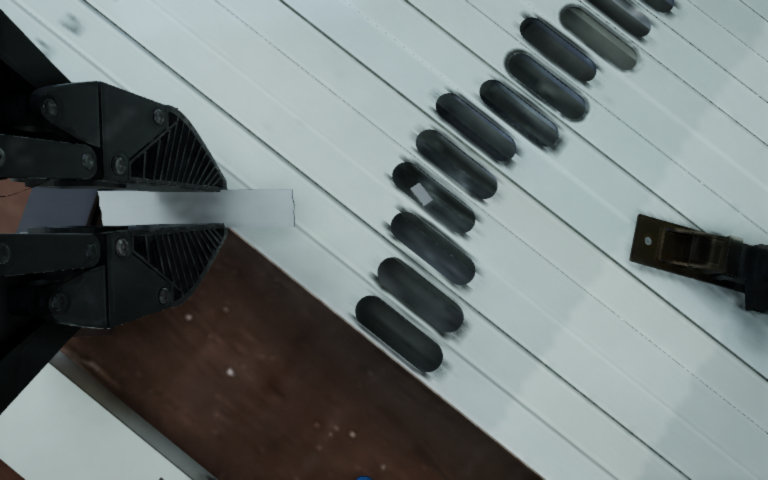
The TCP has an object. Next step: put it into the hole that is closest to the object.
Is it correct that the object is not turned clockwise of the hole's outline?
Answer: Yes

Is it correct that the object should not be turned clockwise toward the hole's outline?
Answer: No

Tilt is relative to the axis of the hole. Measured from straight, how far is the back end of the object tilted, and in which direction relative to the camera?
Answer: 10°, toward the camera

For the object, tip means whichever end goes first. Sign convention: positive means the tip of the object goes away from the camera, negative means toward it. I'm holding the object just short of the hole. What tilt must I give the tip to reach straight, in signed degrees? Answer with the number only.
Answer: -10

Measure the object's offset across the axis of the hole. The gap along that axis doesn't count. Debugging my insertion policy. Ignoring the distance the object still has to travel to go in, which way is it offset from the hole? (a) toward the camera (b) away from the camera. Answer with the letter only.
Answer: a

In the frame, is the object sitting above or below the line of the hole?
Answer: Below

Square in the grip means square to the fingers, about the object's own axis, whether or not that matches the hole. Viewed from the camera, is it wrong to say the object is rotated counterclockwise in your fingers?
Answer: No

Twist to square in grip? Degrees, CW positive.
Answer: +11°

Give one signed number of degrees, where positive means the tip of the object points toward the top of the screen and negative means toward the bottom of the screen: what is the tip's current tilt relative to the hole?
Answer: -12

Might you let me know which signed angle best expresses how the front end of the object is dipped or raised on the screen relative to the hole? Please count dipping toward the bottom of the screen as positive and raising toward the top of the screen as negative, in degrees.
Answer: +12°
